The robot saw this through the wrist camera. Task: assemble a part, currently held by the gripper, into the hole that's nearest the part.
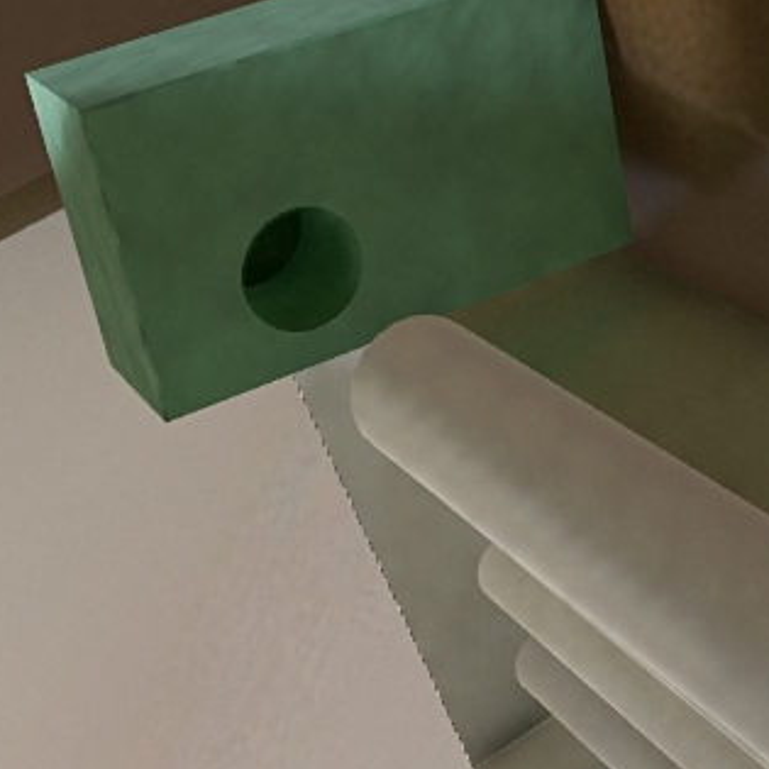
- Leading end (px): [417, 385]
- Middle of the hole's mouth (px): [303, 270]
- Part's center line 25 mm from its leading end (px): [523, 460]
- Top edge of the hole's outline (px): [301, 206]
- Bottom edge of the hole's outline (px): [304, 331]
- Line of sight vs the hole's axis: 28°
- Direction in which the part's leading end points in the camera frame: [-0.46, -0.29, 0.84]
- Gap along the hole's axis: 47 mm
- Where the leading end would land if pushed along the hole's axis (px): [266, 274]
